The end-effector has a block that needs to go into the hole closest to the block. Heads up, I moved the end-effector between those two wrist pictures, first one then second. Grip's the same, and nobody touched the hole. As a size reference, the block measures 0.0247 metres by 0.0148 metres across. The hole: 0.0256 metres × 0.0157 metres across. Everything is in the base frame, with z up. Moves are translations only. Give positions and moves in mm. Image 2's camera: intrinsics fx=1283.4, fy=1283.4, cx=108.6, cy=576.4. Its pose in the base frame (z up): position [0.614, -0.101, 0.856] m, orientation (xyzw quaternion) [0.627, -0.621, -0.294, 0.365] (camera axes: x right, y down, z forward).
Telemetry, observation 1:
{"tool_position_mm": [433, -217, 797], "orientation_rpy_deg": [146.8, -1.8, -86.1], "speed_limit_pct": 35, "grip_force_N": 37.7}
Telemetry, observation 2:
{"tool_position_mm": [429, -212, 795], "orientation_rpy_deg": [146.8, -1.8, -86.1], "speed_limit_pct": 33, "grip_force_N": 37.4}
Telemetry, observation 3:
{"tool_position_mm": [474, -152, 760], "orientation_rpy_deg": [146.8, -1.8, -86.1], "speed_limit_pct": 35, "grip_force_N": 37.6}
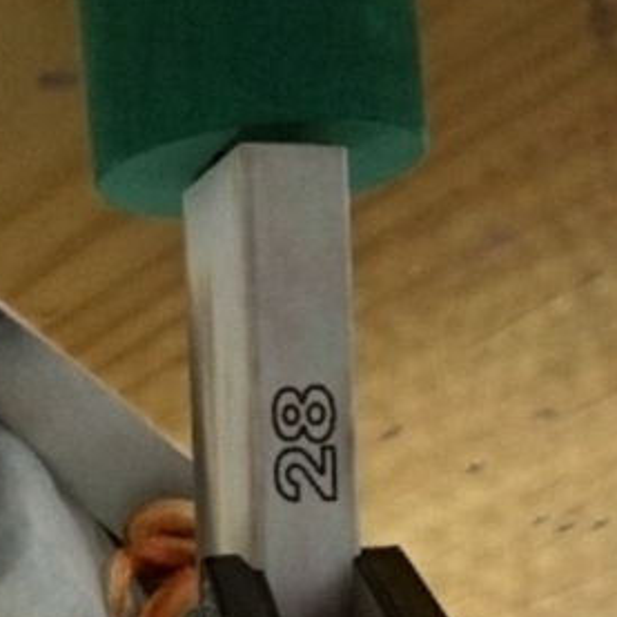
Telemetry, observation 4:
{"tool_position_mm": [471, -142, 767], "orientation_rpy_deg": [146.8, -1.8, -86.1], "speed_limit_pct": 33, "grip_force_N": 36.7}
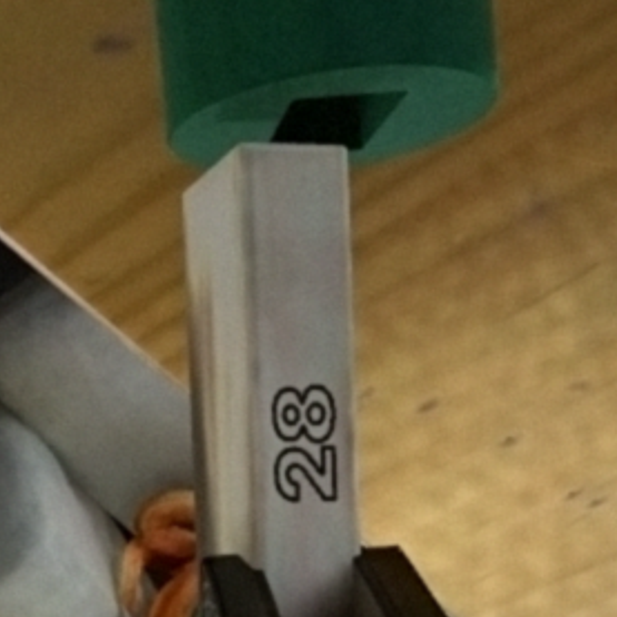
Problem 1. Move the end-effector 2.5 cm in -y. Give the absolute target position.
[471, -167, 767]
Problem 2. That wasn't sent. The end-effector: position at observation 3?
[474, -152, 760]
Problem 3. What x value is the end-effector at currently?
471
